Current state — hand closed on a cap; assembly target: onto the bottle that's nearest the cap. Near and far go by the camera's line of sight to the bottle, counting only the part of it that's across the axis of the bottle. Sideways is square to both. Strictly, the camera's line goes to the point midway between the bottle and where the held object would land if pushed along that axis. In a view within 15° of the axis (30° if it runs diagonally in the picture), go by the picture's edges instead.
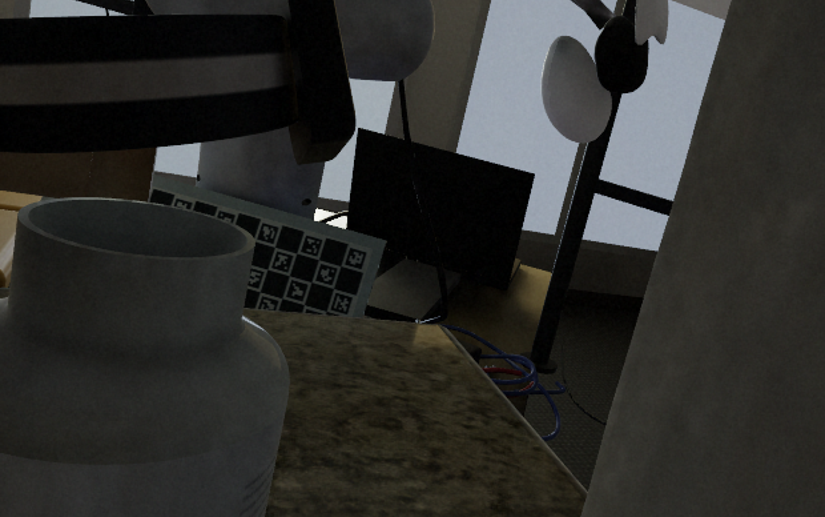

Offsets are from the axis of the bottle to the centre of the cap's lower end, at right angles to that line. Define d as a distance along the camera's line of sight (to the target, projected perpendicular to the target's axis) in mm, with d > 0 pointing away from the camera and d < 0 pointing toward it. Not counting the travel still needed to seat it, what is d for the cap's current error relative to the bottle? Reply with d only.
-6.5
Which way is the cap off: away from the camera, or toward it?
toward
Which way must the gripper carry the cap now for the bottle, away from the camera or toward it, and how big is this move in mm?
Away from the camera, 6.5 mm.
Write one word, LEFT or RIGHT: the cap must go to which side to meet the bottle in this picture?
RIGHT
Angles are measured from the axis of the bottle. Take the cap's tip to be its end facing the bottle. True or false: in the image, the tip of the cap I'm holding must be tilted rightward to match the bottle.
False
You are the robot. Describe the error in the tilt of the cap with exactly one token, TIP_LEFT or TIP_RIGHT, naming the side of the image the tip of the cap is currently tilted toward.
TIP_RIGHT
